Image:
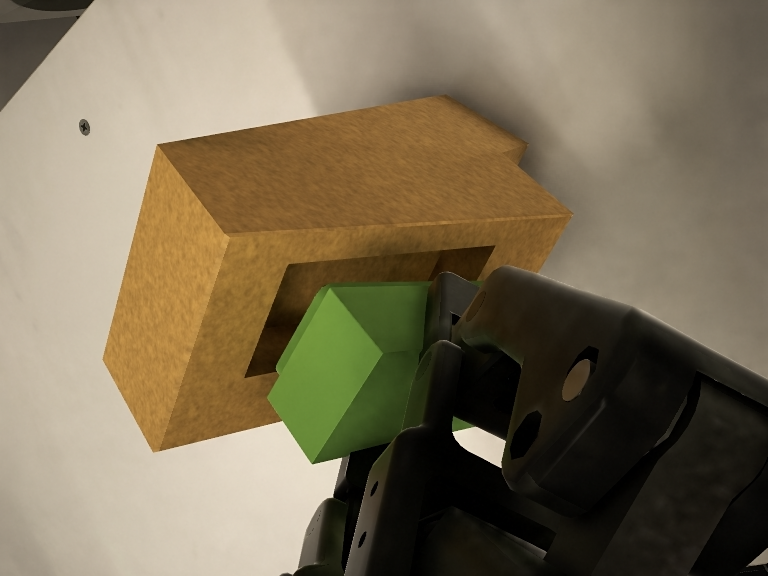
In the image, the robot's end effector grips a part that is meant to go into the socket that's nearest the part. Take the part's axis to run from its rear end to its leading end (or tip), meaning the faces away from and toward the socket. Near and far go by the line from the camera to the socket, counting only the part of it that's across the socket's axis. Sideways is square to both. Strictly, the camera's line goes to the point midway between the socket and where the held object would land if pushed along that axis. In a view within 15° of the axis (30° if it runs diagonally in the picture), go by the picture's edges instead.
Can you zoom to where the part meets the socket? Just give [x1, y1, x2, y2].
[200, 116, 660, 576]
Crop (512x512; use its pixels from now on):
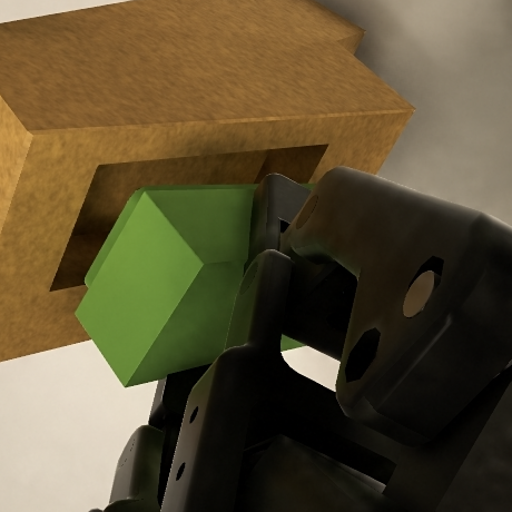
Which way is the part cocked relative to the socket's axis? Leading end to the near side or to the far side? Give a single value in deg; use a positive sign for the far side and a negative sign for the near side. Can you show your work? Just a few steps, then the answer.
Leading end at (209, 229)
10 mm back along its center line: (236, 261)
If it were straight, that would be at (236, 260)
The difference has a component of 0.7 px to the far side
At about 2.23 px/mm, that's 0.7 / 2.23 = 0.3 mm
Its rear end leans asin(0.3 / 10) = 2° that way, so its leading end points to the near side
So: -2
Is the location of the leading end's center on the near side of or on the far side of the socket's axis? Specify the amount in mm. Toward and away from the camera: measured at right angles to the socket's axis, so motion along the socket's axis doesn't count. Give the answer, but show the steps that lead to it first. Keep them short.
Leading end at (209, 229), socket at (198, 212)
Gap along the axis ≈ 3.6 mm
Pushed straight in, it lands at (200, 219)
Its miss has a component of 5.7 px to the far side
Scale that way ≈ 2.41 px/mm
Offset = 5.7 / 2.41 = 2.4 mm
So: 2.4 mm to the far side
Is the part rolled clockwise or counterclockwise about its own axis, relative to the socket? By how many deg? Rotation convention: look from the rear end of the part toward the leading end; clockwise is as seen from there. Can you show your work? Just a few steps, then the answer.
Across its leading end, its midline runs from (181, 273) to (239, 183)
Matched to the socket, that would run from (186, 273) to (233, 183)
So it's rolled about 7° clockwise
So: 7° clockwise
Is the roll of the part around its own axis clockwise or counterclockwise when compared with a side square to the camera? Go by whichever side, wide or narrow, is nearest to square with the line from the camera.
counterclockwise
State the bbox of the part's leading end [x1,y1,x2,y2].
[78, 182, 321, 285]
